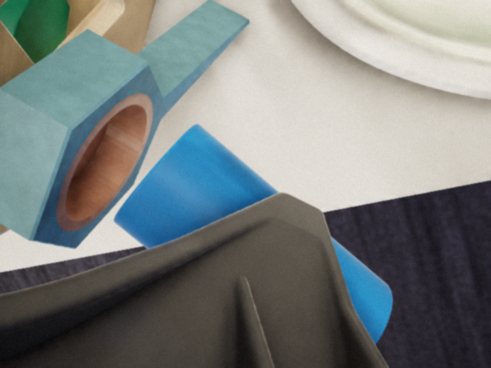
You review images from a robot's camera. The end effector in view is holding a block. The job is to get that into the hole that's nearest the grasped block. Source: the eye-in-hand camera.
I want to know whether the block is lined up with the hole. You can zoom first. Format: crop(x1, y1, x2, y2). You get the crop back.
crop(0, 40, 300, 340)
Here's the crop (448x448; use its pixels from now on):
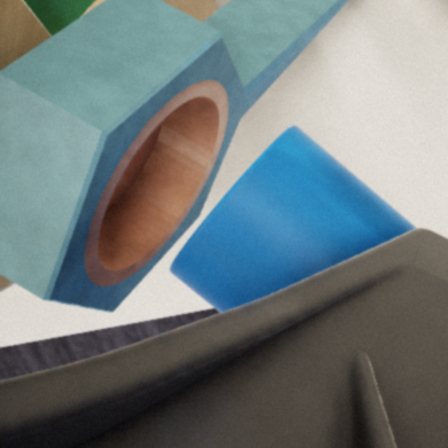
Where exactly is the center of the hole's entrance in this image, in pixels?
(163, 184)
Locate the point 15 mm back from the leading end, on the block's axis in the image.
(306, 258)
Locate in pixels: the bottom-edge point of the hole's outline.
(112, 270)
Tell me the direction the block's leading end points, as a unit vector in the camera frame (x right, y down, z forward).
[-0.76, -0.64, -0.09]
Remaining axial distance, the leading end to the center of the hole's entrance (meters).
0.0111 m
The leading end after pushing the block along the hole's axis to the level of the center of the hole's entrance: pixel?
(171, 161)
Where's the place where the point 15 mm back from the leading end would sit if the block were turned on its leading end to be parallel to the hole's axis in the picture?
(316, 244)
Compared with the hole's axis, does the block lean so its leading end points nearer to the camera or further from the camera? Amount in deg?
Nearer, 12°
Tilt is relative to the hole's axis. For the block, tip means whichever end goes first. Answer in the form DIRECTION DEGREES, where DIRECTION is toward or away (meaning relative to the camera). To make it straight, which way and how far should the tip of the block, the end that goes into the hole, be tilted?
away 12
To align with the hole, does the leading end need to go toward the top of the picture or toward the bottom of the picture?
Down
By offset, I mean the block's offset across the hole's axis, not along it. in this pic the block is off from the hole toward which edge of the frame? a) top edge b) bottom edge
a
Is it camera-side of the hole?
Yes.
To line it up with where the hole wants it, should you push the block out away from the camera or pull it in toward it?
Push out
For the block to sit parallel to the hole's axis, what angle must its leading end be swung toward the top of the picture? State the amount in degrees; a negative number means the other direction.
-10
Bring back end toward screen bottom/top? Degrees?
Toward screen top, 10°
